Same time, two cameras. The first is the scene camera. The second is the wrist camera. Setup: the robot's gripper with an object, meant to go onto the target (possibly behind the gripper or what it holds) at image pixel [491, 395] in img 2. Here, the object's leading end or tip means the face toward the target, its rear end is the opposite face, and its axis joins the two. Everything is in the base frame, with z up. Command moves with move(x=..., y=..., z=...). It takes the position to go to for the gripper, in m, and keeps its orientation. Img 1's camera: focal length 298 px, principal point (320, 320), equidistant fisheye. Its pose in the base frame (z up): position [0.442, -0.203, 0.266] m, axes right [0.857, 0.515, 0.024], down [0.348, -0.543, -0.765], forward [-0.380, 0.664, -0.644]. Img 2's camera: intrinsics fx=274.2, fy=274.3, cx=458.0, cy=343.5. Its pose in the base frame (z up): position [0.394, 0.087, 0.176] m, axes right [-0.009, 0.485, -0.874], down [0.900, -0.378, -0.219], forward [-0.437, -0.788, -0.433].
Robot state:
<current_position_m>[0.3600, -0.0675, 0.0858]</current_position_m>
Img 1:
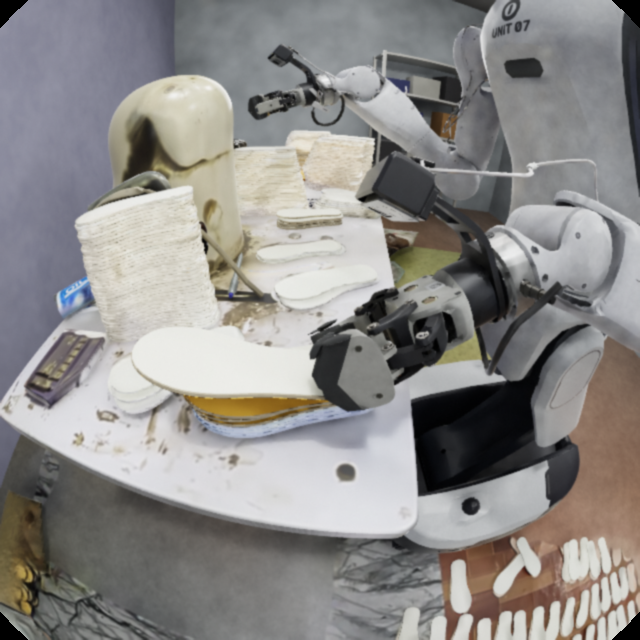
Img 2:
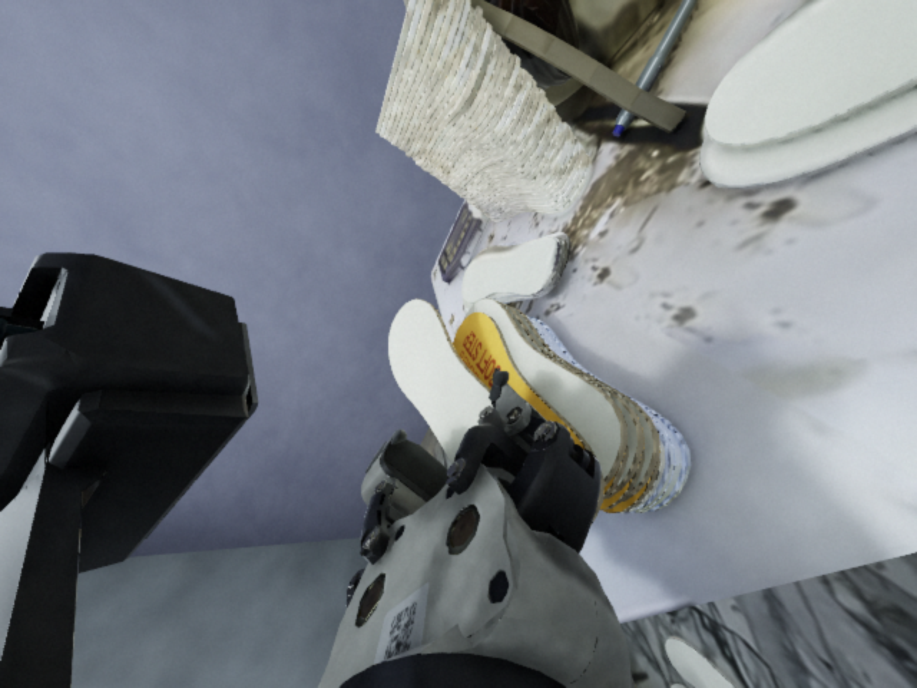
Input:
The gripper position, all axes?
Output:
[0.3600, -0.0675, 0.0858]
